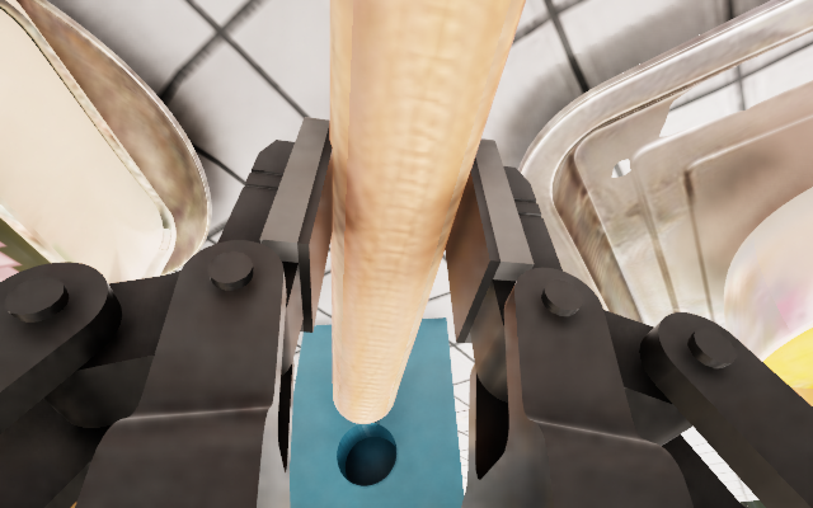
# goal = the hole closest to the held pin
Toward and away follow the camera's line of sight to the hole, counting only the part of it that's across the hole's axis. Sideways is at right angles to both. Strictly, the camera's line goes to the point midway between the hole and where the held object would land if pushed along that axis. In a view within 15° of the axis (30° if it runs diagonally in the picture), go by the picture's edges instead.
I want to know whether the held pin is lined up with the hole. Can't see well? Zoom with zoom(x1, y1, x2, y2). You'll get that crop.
zoom(200, 208, 500, 508)
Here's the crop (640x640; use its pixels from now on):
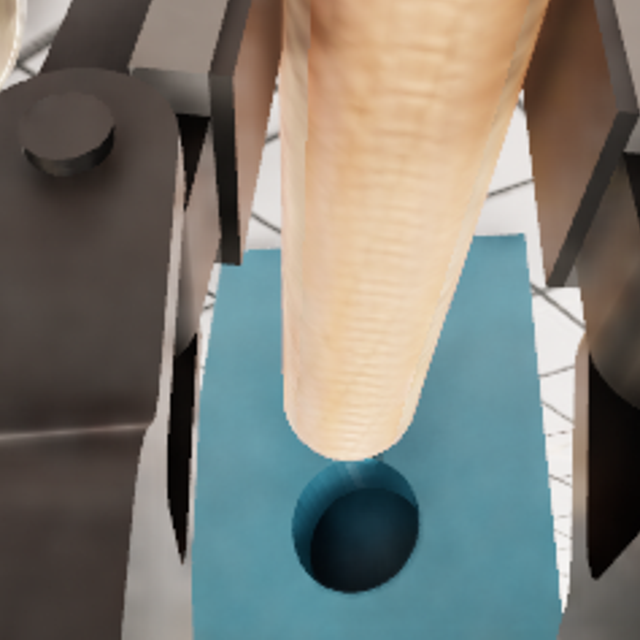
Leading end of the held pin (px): [350, 398]
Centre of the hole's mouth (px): [355, 522]
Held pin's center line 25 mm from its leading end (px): [359, 345]
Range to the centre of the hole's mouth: 20.3 cm
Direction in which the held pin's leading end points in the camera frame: [-0.14, 0.63, 0.77]
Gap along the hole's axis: 25.7 mm
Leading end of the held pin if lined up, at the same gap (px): [334, 481]
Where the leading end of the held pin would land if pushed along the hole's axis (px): [368, 445]

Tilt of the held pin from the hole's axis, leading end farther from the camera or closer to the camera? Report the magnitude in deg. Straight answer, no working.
7° farther

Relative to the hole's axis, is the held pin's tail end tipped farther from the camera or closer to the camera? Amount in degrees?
7° closer

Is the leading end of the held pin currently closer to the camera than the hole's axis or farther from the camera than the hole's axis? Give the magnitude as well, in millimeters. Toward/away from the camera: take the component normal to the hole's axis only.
12.9 mm farther

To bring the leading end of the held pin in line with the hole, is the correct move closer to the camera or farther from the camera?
Closer

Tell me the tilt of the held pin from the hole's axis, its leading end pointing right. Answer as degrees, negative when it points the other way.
-10
